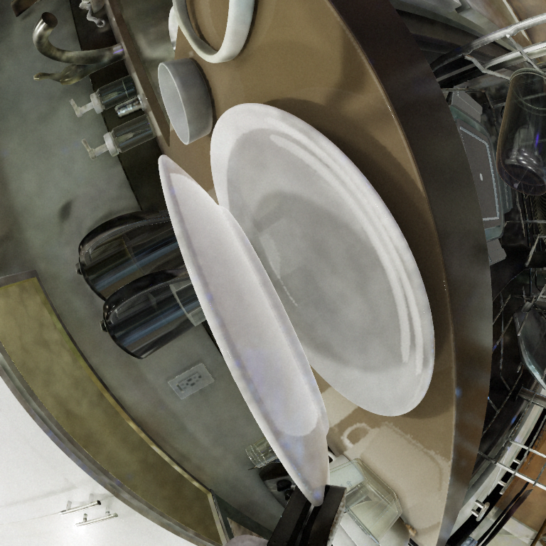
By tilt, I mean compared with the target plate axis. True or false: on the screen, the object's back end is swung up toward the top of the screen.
True

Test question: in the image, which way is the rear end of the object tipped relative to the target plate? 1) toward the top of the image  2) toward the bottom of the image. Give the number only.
1

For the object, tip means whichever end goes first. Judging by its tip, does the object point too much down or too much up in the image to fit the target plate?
down

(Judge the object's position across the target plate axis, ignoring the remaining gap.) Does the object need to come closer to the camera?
No.

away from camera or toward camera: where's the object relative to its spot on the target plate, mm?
toward camera, 4 mm

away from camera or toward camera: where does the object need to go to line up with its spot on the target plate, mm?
away from camera, 4 mm

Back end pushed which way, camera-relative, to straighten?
Toward the camera.

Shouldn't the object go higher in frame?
Yes
